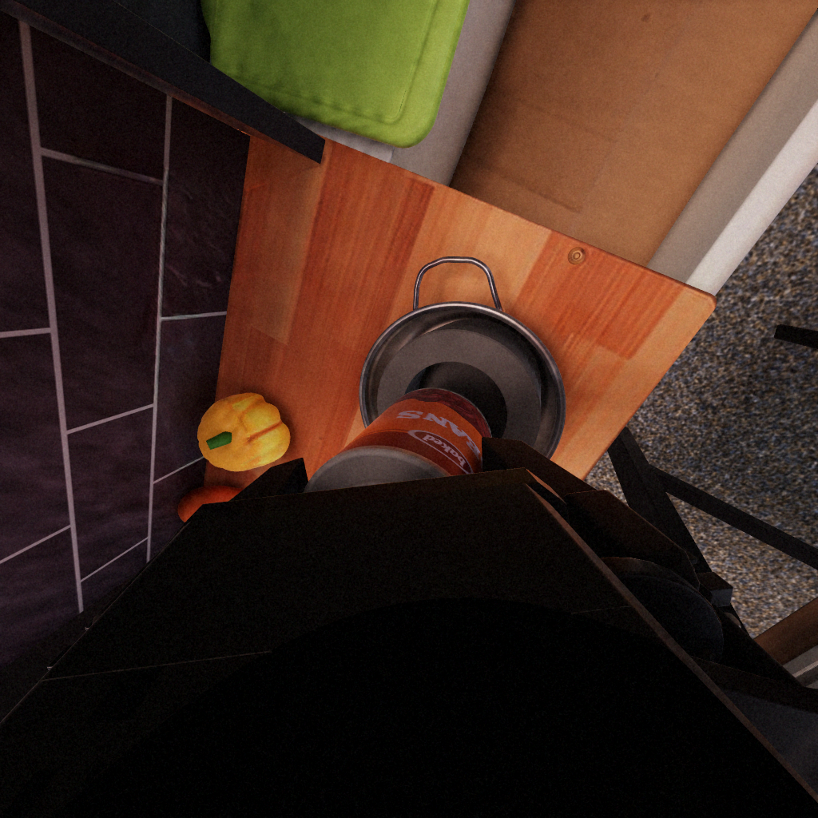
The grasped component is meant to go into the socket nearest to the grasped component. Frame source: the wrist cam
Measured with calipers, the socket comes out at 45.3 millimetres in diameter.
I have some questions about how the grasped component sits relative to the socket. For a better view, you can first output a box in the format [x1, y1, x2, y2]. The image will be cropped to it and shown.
[320, 330, 550, 560]
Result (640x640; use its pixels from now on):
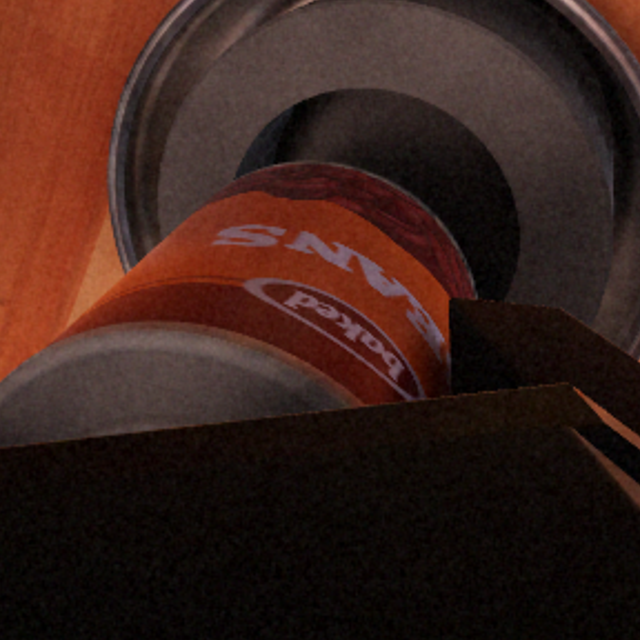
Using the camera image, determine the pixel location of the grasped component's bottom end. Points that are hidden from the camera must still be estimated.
[317, 313]
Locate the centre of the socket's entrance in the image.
[366, 233]
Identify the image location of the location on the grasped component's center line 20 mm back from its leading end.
[287, 372]
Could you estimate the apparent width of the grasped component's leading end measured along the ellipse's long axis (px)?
317
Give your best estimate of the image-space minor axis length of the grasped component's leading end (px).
288
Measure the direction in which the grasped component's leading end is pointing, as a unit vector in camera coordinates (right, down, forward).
[0.25, -0.27, 0.93]
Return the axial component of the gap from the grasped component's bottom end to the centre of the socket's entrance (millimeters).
17
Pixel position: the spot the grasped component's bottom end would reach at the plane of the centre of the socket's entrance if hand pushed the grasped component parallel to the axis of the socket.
[347, 268]
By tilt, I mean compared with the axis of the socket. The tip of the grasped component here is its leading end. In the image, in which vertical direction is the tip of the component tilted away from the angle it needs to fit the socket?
Down
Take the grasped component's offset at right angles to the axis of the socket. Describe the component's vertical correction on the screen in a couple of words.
Move it up
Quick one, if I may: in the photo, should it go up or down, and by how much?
Up, 6 mm
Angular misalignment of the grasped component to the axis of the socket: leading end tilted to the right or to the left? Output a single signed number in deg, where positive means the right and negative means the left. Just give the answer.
-5
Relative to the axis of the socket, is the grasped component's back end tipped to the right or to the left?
right
